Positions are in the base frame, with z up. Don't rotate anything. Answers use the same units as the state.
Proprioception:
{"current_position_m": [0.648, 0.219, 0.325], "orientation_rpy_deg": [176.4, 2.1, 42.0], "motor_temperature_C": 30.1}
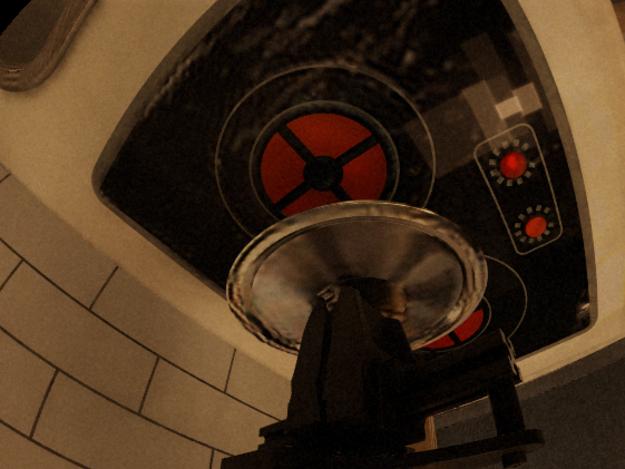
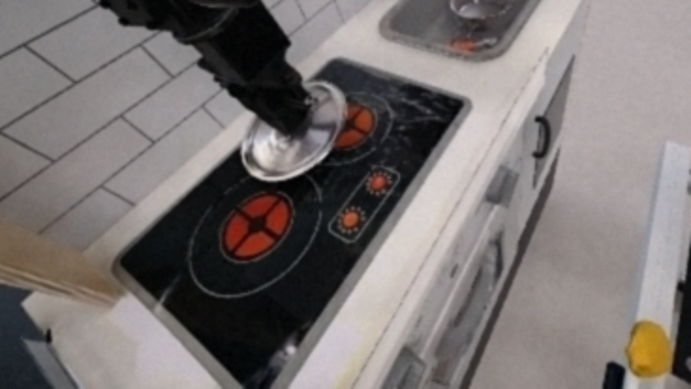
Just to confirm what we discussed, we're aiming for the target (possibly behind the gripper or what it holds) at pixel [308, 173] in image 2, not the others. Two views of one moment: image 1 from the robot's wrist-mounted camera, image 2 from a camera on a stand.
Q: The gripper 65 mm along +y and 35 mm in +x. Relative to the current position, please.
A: [0.035, 0.065, 0.000]
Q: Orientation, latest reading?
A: [176.4, 2.1, 42.0]
